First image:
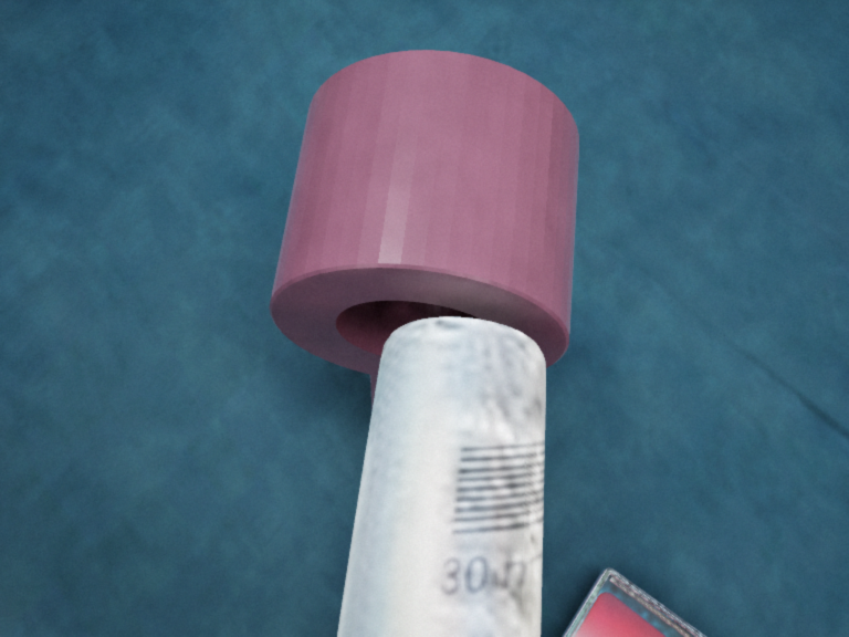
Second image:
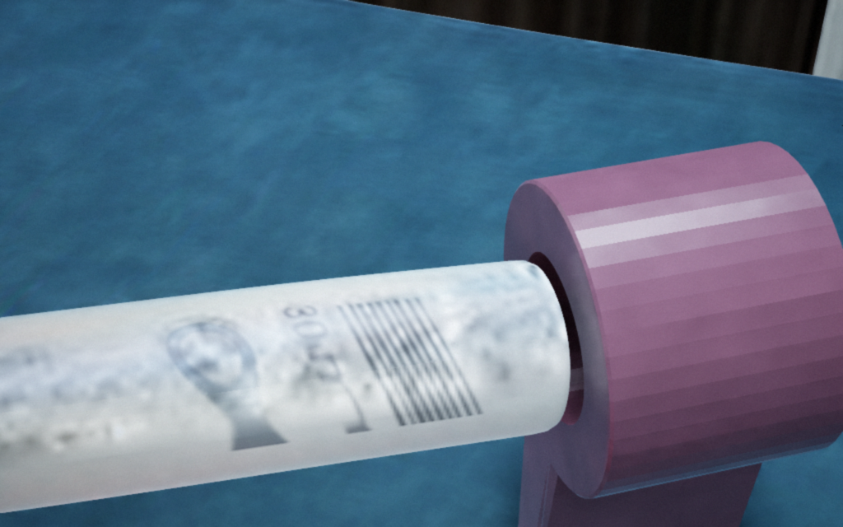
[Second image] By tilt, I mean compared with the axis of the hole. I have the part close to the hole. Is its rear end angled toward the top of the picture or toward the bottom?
Top
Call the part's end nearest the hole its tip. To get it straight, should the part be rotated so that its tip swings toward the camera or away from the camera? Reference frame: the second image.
Toward the camera
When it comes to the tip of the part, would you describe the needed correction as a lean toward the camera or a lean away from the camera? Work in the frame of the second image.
Toward
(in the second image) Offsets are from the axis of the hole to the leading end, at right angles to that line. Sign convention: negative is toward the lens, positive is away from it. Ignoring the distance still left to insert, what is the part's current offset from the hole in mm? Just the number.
-14.7
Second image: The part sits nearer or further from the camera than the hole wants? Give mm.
Nearer, 14.7 mm.
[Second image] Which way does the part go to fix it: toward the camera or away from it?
Away from the camera, 14.7 mm.
